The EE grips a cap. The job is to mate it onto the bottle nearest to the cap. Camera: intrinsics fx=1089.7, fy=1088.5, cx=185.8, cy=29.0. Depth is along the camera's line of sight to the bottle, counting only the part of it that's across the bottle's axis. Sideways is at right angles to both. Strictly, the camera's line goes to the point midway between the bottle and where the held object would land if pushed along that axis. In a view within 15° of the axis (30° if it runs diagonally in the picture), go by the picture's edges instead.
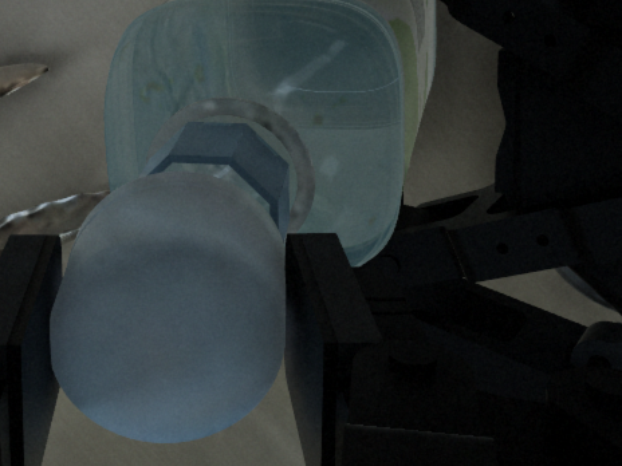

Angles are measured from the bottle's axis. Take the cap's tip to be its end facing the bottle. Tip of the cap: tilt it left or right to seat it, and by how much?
Right by 11.9°
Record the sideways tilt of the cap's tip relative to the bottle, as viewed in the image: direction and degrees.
Left, 11.9°
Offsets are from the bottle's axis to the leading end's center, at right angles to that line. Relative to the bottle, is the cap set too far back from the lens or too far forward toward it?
Too far forward toward the lens, 3.1 mm.
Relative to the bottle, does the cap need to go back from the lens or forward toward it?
Back from the lens, 3.1 mm.
